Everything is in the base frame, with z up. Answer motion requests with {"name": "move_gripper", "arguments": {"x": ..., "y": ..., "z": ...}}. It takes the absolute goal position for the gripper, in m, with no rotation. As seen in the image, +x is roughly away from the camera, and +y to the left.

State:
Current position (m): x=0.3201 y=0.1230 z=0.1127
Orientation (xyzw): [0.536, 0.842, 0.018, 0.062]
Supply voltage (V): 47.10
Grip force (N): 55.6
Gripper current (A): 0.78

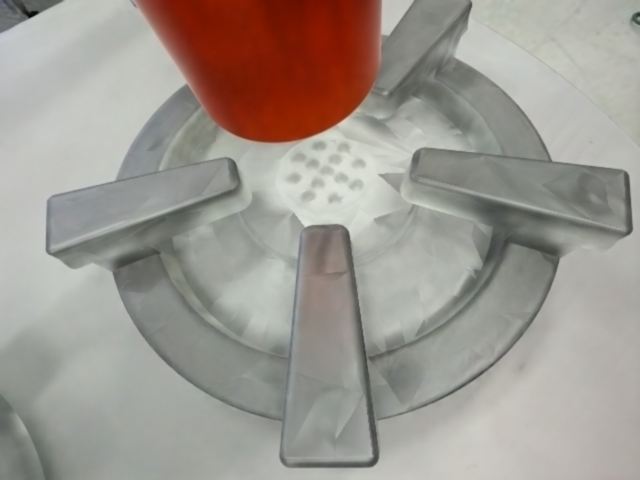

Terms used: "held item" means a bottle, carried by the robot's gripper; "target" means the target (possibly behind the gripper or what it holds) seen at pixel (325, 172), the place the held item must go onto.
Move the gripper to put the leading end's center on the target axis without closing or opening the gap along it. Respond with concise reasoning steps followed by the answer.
Now at x=0.3201 y=0.1230 z=0.1127
Move by x=0.0007 y=-0.0054 z=0.0000
x: 0.3201 + 0.0007 = 0.3208
y: 0.1230 - 0.0054 = 0.1176
z: 0.1127 + 0.0000 = 0.1127
Final answer: {"name": "move_gripper", "arguments": {"x": 0.3208, "y": 0.1176, "z": 0.1127}}

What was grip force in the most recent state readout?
55.6 N
